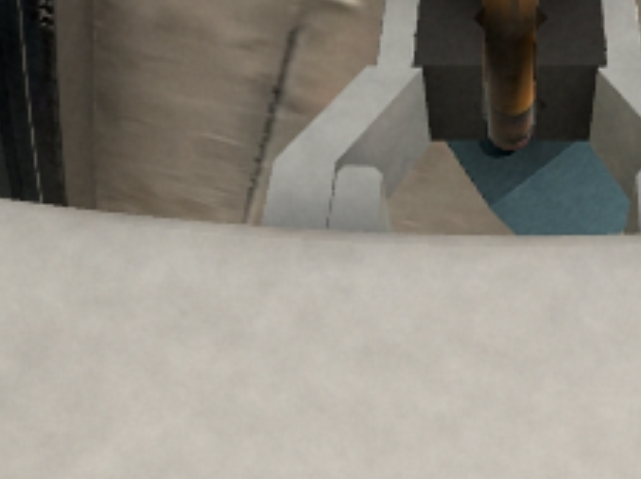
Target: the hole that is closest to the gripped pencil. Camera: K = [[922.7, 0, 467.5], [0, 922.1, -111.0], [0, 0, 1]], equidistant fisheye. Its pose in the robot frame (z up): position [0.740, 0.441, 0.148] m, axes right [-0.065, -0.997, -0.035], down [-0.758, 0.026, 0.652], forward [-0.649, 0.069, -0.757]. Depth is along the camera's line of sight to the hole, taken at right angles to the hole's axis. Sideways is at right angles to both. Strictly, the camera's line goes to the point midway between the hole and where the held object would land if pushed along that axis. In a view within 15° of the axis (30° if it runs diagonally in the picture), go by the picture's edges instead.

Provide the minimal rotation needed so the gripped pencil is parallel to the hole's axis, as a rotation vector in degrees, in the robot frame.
[-5, 11, 24]

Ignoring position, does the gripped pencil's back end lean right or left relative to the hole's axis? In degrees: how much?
14° right

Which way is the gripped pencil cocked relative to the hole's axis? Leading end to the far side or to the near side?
far side

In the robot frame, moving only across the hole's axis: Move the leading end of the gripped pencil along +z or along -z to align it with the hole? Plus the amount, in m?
0.0026 m -z

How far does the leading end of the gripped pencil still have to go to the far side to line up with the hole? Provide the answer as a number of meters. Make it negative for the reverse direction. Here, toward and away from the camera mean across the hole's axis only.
+0.0036

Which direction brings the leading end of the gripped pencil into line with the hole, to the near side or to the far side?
far side
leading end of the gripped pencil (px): (509, 134)
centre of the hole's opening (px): (503, 133)
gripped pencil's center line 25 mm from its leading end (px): (510, 79)
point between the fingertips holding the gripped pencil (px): (510, 8)
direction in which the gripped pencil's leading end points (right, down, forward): [0.04, 0.61, 0.80]
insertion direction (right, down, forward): [0.45, 0.69, 0.57]
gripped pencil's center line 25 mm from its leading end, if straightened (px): (450, 60)
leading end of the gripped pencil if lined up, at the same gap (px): (497, 126)
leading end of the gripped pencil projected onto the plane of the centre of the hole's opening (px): (515, 141)
